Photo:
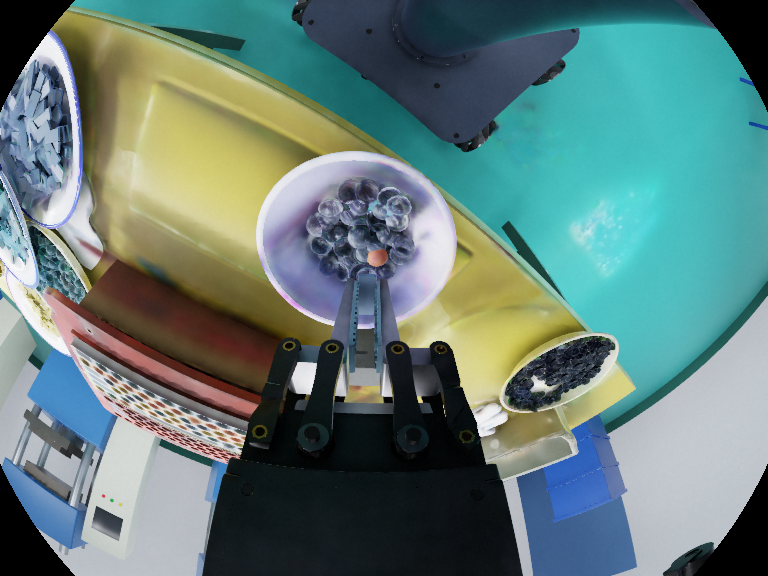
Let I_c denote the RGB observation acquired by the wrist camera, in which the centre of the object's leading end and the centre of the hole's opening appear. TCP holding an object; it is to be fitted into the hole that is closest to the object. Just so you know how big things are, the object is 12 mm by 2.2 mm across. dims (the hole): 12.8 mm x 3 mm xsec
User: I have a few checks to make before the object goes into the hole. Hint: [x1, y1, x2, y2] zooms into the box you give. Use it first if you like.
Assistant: [270, 250, 410, 390]
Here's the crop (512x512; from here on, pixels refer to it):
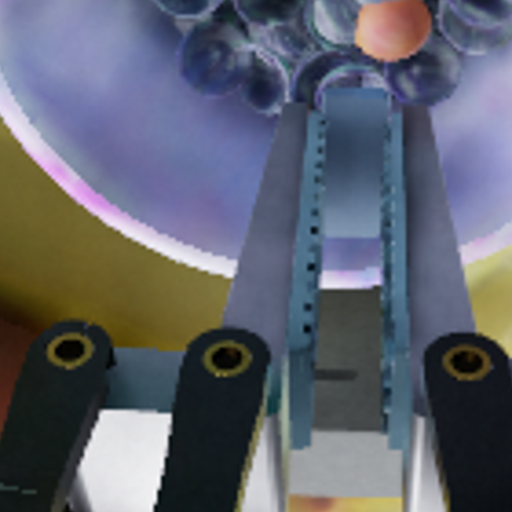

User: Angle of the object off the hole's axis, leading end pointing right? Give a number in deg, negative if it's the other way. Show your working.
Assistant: Leading end at (352, 234)
30 mm back along its center line: (355, 111)
If it were straight, that would be at (364, 114)
The difference has a component of 9.4 px left
At about 5.66 px/mm, that's 9.4 / 5.66 = 1.7 mm
Its back end leans asin(1.7 / 30) = 3° that way, so its leading end points right
Answer: +3

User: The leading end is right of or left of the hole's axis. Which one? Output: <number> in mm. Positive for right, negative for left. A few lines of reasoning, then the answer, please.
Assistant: Leading end at (352, 234), hole at (328, 375)
Gap along the axis ≈ 40.1 mm
Pushed straight in, it lands at (339, 361)
Its miss has a component of 9.8 px right
Scale that way ≈ 4.54 px/mm
Offset = 9.8 / 4.54 = 2.2 mm
Answer: +2.2

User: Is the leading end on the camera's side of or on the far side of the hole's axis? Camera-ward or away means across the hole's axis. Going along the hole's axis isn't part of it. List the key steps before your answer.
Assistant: Leading end at (352, 234), hole at (328, 375)
Gap along the axis ≈ 40.1 mm
Pushed straight in, it lands at (339, 361)
Its miss has a component of 14.9 px away from the camera
Scale that way ≈ 3.56 px/mm
Offset = 14.9 / 3.56 = 4.2 mm
Answer: Far side

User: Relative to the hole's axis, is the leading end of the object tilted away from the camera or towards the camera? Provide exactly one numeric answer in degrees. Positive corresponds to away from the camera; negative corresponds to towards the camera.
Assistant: -1

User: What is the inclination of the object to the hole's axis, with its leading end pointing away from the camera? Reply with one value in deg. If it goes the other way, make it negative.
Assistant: -1

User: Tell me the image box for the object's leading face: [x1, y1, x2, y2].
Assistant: [322, 230, 382, 238]

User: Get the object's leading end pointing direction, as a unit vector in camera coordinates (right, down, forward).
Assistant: [-0.06, 0.78, 0.62]

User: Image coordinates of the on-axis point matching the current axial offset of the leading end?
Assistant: (339, 248)
